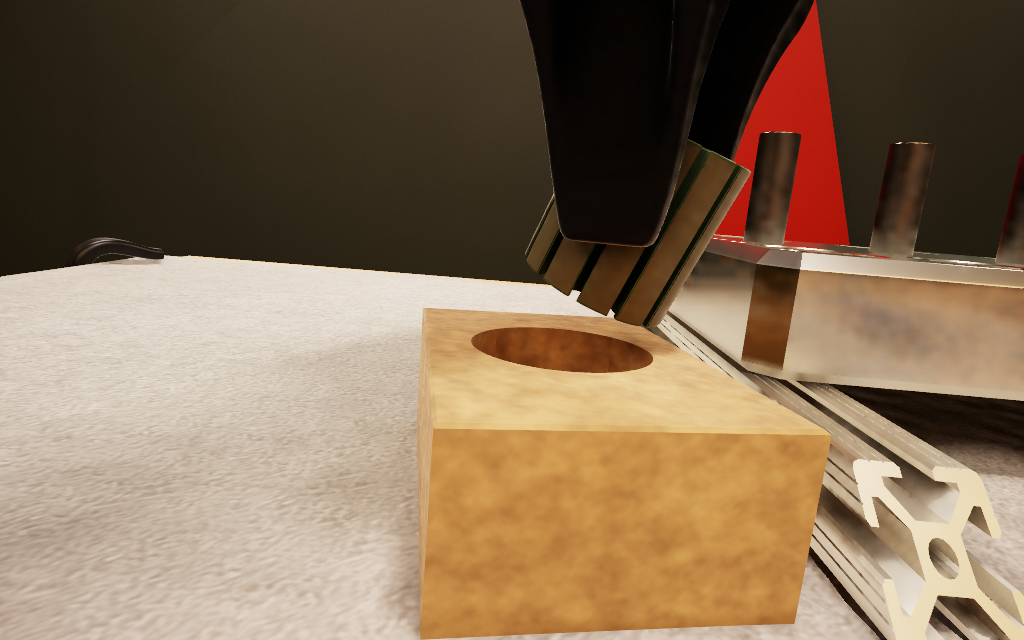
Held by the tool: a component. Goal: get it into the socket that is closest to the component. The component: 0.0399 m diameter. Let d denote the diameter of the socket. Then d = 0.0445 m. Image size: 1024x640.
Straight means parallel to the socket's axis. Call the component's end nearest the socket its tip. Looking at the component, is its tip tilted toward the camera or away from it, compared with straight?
away
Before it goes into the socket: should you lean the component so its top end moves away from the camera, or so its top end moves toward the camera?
away
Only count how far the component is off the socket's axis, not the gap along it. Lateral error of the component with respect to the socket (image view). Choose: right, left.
Right
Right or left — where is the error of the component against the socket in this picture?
Right
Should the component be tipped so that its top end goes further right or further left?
left
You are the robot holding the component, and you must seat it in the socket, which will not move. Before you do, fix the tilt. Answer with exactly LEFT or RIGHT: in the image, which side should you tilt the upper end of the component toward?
LEFT
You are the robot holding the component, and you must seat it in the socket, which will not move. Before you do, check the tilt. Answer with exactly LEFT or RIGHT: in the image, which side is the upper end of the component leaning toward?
RIGHT
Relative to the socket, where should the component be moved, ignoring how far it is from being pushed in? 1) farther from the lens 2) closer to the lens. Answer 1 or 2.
2
